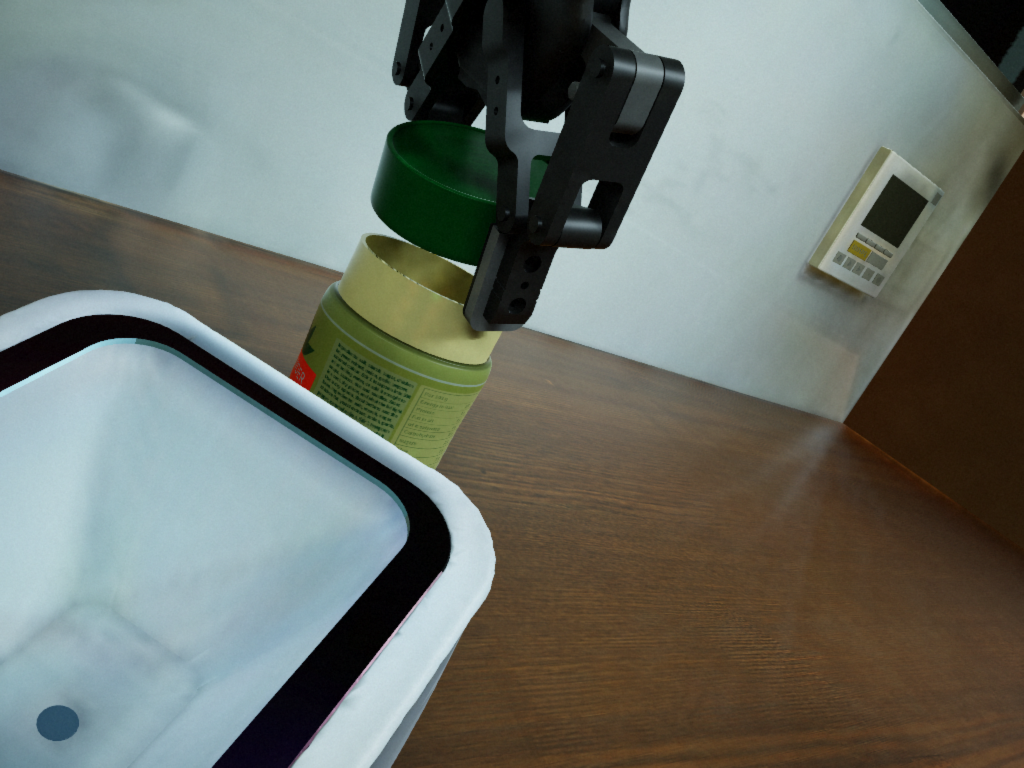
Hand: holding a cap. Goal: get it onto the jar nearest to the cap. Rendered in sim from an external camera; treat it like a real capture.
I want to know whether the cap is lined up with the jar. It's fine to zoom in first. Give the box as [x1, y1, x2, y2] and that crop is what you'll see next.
[240, 110, 570, 440]
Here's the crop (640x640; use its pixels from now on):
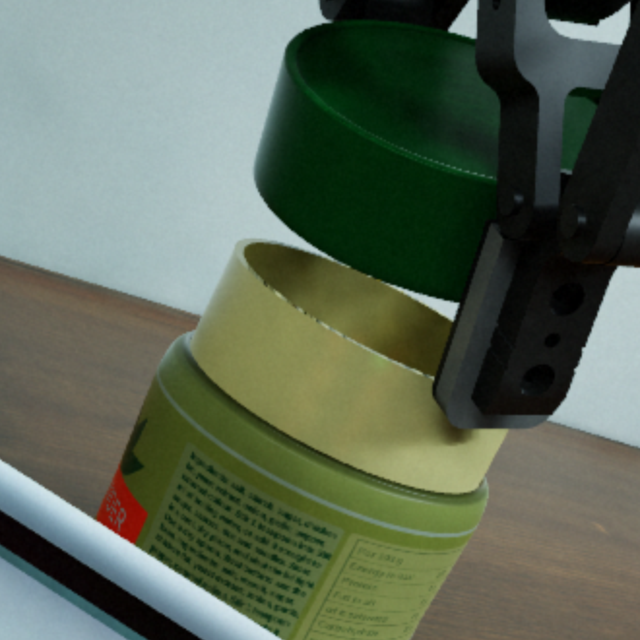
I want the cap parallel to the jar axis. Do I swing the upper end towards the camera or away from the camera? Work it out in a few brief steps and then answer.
If it were straight, the cap would be seen about 82° from end-on
It's seen about 66° from end-on
Its upper end leans 82 - 66 = 16° towards the camera, so its lower end points away from the camera
So: Away
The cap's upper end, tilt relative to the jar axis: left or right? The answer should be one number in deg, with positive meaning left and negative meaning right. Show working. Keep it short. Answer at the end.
Lower end at [435, 212]
20 mm back along its center line: [464, 113]
If it were straight, that would be at [484, 114]
The difference has a component of 17.8 px left
At about 5.58 px/mm, that's 17.8 / 5.58 = 3.2 mm
Its upper end leans asin(3.2 / 20) = 9° that way, so its lower end points right
So: 9
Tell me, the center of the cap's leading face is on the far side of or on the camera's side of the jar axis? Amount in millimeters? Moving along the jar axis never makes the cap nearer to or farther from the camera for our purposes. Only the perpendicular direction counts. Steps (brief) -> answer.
Lower end at [435, 212], jar at [384, 316]
Gap along the axis ≈ 22.1 mm
Pushed straight on, it lands at [383, 316]
Its miss has a component of 0.3 px towards the camera
Scale that way ≈ 1.11 px/mm
Offset = 0.3 / 1.11 = 0.3 mm
So: Camera's side, 0.3 mm
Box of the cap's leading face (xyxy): [252, 125, 610, 310]
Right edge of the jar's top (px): [530, 391]
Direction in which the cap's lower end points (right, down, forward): [-0.29, 0.79, 0.54]
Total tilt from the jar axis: 18°
